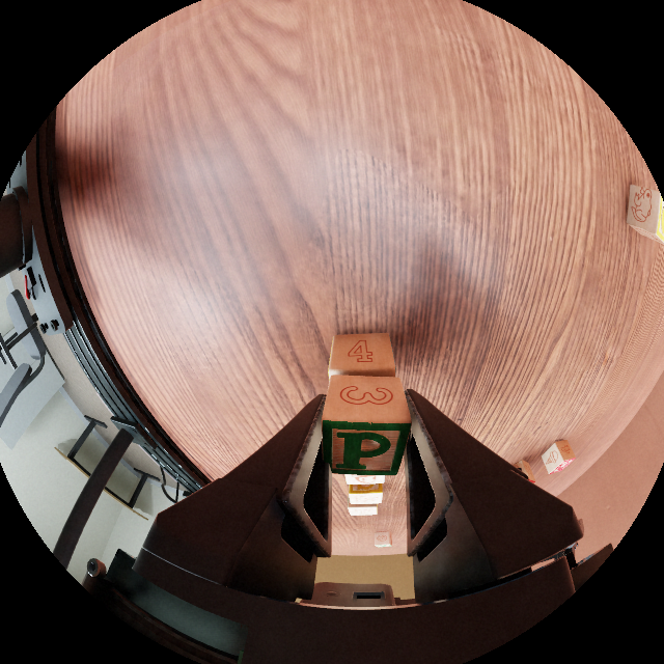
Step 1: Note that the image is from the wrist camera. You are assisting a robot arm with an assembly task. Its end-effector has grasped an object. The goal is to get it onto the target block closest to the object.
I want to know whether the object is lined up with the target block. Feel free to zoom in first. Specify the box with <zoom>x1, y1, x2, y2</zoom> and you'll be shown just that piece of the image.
<zoom>280, 330, 430, 480</zoom>
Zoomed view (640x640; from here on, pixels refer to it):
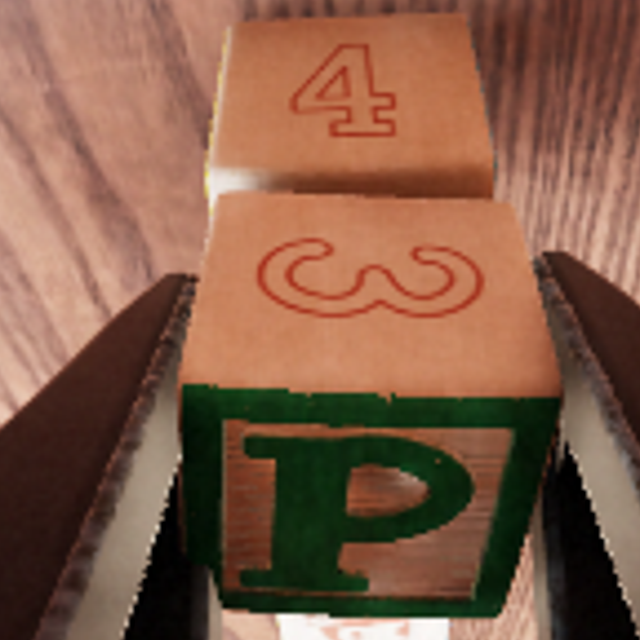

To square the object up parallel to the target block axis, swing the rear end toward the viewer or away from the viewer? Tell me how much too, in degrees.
away, 10.8°

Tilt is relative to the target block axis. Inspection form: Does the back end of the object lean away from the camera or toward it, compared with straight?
The back end leans 10.8° toward the camera.

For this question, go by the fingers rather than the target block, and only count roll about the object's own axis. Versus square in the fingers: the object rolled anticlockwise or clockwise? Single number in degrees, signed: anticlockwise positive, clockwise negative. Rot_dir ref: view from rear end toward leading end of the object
-6.2

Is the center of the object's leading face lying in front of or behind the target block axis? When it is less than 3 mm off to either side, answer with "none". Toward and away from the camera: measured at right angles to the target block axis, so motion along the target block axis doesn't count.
none

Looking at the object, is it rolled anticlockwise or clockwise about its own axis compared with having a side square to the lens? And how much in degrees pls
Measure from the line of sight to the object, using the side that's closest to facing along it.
clockwise, 4.9°

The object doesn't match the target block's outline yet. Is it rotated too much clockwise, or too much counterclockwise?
It's rotated too much clockwise.

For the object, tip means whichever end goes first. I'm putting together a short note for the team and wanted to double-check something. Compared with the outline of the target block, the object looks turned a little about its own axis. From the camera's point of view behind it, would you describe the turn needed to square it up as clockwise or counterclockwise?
Counterclockwise
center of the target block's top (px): [354, 274]
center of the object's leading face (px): [356, 311]
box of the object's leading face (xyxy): [214, 183, 517, 416]
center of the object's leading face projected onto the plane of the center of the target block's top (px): [356, 276]
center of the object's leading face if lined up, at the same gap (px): [355, 308]
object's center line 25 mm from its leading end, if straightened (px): [358, 513]
